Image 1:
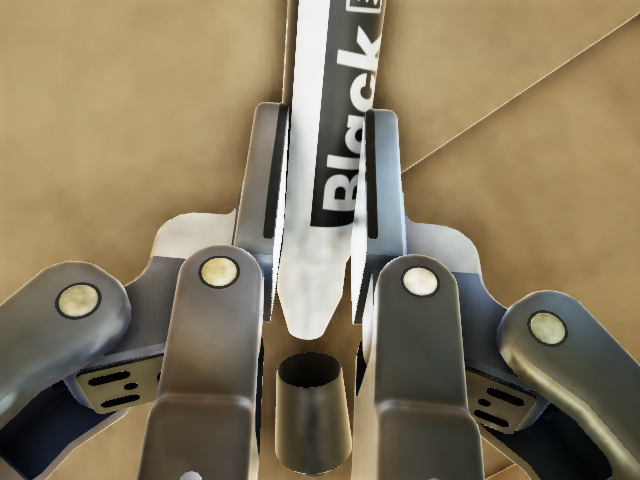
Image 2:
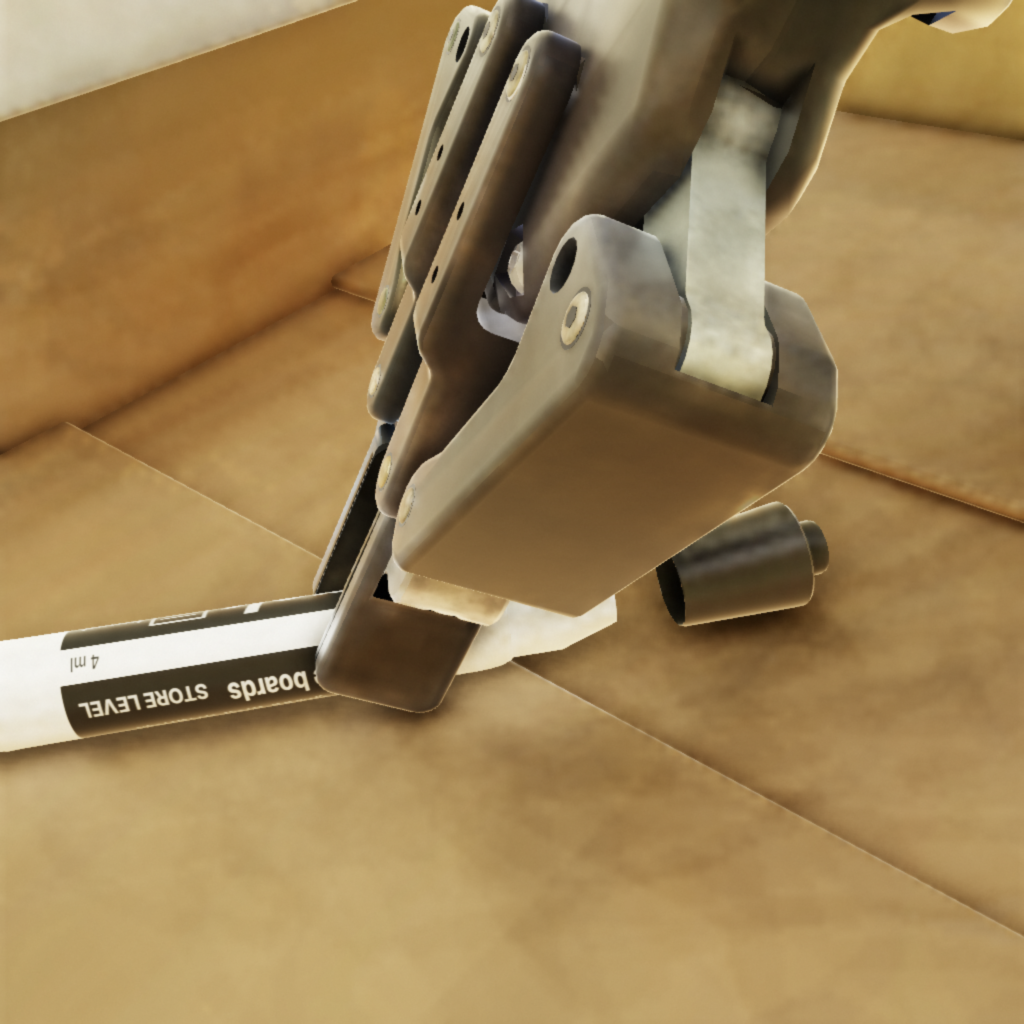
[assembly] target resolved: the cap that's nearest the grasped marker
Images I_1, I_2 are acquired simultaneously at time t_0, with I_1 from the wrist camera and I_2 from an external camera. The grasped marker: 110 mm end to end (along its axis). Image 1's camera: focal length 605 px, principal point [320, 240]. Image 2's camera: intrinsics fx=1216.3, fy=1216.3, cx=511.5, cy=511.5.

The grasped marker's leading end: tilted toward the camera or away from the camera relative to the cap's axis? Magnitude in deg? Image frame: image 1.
1° away

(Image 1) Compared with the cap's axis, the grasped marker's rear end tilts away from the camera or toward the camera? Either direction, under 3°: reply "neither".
neither

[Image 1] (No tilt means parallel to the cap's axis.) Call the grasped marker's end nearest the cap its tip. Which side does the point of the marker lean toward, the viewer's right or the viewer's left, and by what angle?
The viewer's left, 7°

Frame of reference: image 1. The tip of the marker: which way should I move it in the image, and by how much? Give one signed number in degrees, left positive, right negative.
-7°
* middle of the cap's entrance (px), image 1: [309, 370]
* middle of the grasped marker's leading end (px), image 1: [306, 330]
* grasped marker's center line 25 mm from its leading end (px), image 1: [315, 227]
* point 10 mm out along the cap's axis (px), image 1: [307, 332]
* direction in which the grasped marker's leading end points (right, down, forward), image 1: [-0.09, 0.92, 0.38]
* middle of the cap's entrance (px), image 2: [671, 584]
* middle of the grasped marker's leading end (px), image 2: [612, 598]
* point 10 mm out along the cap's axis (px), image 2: [617, 598]
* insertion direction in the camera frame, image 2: [0.96, -0.24, 0.15]
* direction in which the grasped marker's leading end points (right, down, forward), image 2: [0.99, -0.15, 0.05]
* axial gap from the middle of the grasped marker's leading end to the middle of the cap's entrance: 10.9 mm
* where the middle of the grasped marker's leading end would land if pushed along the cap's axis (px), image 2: [671, 583]
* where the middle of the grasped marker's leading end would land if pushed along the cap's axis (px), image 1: [308, 370]

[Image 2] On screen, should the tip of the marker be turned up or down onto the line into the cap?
up

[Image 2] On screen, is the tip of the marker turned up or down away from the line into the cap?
down
